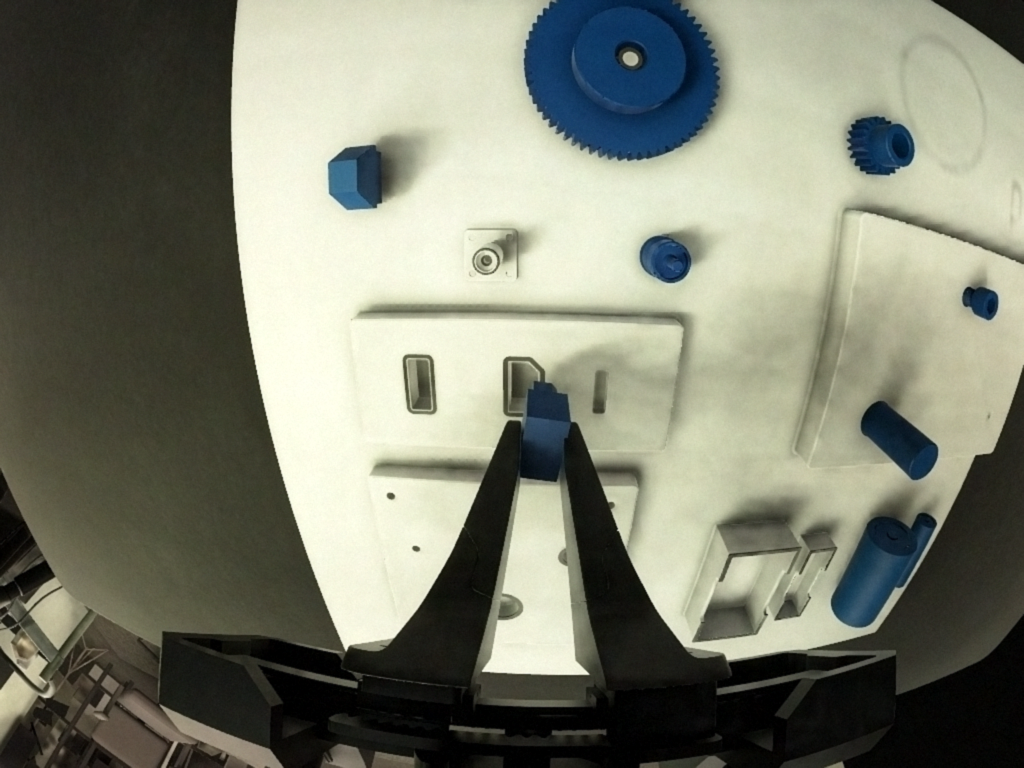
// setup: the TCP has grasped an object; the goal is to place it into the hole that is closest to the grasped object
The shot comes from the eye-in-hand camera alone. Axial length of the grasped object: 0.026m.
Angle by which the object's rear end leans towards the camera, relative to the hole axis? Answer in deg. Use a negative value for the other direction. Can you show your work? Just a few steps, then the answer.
If it were straight, the object would be seen about 26° from end-on
It's seen about 30° from end-on
Its rear end leans 30 - 26 = 4° further from the camera, so its leading end points nearer to the camera
=> -4
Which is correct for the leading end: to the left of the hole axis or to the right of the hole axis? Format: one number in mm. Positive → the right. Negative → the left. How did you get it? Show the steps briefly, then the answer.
Leading end at (541, 404), hole at (523, 387)
Gap along the axis ≈ 10.2 mm
Pushed straight in, it lands at (541, 391)
Its miss has a component of 17.8 px to the right
Scale that way ≈ 2.87 px/mm
Offset = 17.8 / 2.87 = 6.2 mm
=> 6.2
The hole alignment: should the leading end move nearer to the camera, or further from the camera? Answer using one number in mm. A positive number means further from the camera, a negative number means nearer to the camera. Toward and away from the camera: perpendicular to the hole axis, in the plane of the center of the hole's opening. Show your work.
Leading end at (541, 404), hole at (523, 387)
Gap along the axis ≈ 10.2 mm
Pushed straight in, it lands at (541, 391)
Its miss has a component of 3.4 px further from the camera
Scale that way ≈ 2.62 px/mm
Offset = 3.4 / 2.62 = 1.3 mm
=> -1.3
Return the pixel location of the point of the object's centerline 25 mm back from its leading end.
(542, 448)
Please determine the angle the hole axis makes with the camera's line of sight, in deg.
24°
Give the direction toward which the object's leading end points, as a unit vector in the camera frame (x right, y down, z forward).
[0.05, -0.46, 0.89]
